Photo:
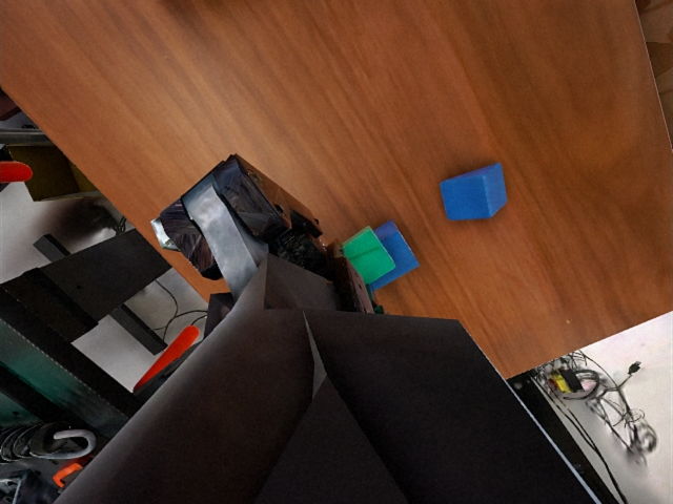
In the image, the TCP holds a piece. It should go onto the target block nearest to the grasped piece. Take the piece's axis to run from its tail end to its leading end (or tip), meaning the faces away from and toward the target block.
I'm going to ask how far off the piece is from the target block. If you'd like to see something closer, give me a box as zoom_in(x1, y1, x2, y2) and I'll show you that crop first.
zoom_in(240, 130, 510, 400)
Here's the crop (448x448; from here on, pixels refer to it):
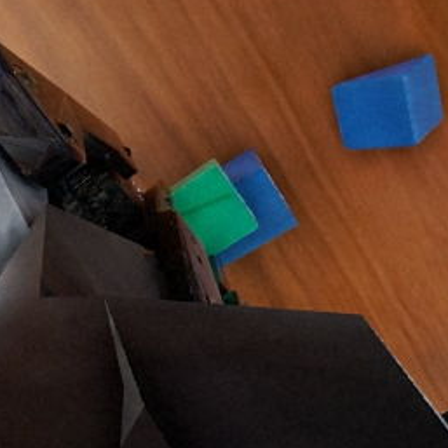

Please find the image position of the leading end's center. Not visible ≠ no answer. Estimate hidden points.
(170, 229)

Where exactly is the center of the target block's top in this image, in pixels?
(215, 234)

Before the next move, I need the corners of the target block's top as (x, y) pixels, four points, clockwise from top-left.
(134, 243), (262, 165), (300, 224), (174, 295)

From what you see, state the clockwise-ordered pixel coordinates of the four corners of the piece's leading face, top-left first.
(88, 243), (213, 156), (254, 215), (130, 295)

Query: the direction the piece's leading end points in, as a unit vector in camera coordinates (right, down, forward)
[0.05, -0.27, 0.96]

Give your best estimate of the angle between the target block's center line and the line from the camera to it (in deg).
26°

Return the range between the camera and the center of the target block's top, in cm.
18.6 cm

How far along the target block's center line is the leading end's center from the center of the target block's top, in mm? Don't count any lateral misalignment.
4 mm

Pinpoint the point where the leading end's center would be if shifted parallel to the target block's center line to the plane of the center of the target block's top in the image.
(170, 225)

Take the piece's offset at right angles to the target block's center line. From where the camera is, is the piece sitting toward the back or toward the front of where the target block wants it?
front

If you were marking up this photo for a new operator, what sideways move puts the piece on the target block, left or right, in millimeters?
Right, 18 mm

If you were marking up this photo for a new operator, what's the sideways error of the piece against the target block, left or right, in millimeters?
Left, 18 mm

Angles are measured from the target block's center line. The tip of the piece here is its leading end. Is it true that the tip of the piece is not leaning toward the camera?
Yes

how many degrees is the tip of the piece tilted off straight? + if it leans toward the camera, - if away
-6°
